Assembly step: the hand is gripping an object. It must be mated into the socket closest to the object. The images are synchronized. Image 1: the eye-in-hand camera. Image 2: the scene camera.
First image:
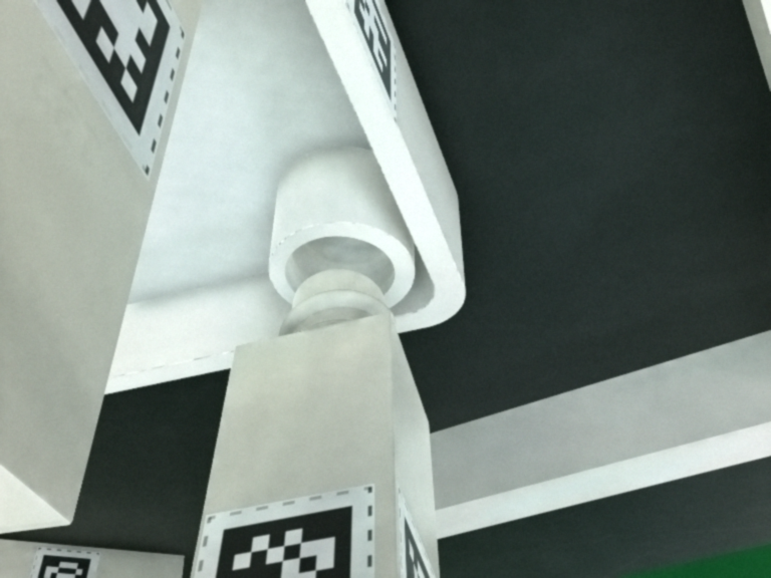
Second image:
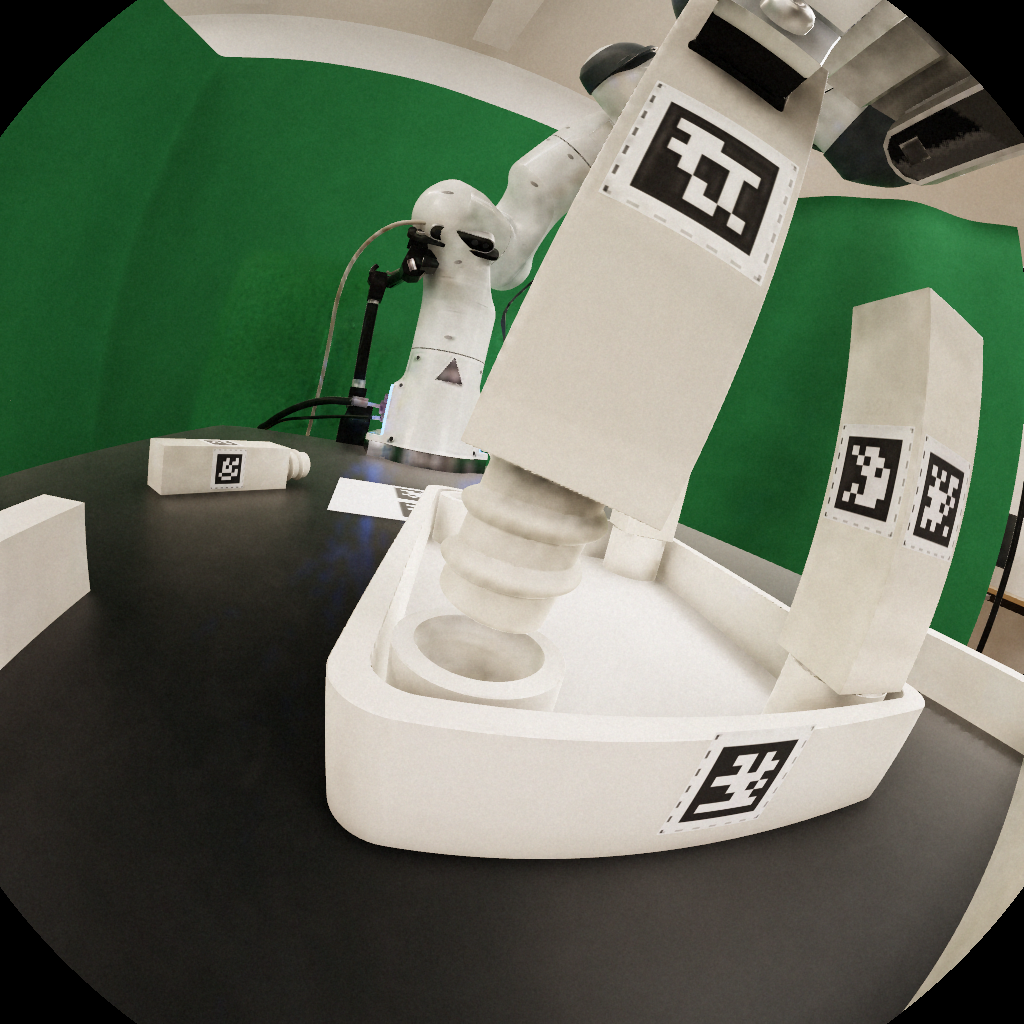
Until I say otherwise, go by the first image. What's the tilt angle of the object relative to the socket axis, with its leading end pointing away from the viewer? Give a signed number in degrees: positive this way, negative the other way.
12.4
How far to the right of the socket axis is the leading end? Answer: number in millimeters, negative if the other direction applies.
0.3
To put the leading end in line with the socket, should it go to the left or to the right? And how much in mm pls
0.3 mm left
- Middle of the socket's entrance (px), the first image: [339, 274]
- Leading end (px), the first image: [339, 304]
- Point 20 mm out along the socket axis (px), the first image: [336, 345]
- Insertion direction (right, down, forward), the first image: [0.00, -0.76, 0.65]
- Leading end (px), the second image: [490, 602]
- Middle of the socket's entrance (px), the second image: [480, 644]
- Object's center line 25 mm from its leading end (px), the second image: [551, 474]
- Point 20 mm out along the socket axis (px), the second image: [502, 542]
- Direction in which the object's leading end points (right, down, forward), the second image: [-0.41, 0.89, 0.22]
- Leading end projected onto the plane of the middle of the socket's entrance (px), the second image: [481, 645]
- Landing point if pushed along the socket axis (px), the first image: [341, 273]
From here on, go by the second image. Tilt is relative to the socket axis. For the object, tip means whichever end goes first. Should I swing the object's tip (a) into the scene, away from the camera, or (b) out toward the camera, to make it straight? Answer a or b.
b
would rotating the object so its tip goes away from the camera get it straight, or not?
no
